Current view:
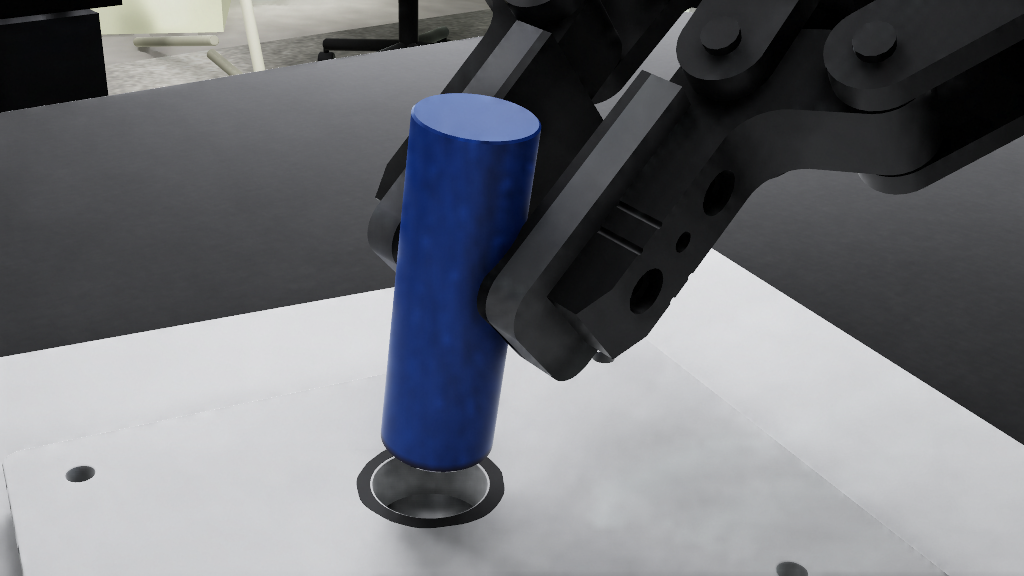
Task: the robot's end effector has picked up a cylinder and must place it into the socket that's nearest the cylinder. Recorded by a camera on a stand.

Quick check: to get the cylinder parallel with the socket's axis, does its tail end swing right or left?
left
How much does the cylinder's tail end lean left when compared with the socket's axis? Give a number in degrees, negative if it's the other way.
-5
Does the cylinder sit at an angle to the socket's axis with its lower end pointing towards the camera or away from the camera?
away
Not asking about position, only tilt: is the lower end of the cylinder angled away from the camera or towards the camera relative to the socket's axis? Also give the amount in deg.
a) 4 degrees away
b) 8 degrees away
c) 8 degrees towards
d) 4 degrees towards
a
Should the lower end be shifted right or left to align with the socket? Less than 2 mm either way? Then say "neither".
neither
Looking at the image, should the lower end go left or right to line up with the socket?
left
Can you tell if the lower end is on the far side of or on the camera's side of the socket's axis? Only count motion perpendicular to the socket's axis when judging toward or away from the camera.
camera's side
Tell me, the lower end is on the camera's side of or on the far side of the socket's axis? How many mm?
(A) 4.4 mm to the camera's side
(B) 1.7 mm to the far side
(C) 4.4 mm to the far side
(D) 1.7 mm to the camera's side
D
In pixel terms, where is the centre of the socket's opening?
(430, 482)
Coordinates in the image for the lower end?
(436, 439)
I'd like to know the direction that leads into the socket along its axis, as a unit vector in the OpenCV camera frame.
[-0.03, 0.90, 0.43]
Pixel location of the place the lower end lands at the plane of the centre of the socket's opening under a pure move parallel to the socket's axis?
(436, 488)
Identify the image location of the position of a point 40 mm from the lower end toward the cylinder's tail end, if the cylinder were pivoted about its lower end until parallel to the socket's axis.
(438, 173)
